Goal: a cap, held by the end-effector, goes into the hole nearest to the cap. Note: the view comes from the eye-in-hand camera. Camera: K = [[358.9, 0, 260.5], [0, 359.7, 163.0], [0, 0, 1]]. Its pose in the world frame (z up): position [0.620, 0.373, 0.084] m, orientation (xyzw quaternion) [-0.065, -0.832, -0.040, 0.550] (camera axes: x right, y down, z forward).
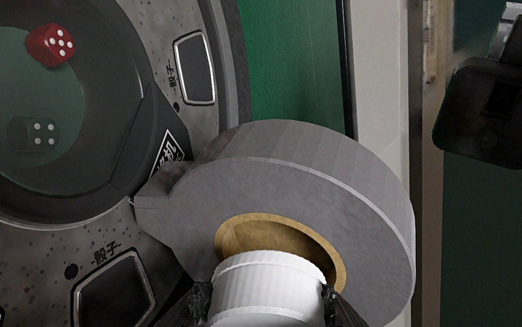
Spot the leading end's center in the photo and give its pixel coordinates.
(268, 282)
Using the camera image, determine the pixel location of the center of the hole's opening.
(276, 264)
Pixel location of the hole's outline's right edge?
(333, 287)
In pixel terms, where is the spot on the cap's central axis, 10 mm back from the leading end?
(266, 318)
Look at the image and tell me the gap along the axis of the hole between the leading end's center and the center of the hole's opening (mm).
7 mm
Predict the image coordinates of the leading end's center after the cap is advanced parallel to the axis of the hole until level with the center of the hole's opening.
(275, 264)
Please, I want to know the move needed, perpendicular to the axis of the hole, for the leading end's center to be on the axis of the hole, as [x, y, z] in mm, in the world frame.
[0.1, -0.1, 0.3]
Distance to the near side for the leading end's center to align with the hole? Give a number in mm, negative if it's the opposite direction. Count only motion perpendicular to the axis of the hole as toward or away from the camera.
0
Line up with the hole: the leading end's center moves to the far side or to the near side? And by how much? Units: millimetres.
0 mm
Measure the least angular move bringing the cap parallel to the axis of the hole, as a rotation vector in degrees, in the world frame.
[-6, 12, -8]
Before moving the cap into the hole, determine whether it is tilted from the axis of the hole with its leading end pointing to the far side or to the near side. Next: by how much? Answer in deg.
near side, 1 degree
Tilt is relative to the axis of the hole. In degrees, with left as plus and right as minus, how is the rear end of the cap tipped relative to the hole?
-15°
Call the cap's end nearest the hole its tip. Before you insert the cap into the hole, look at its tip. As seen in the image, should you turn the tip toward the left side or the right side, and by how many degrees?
The right side, 15 degrees
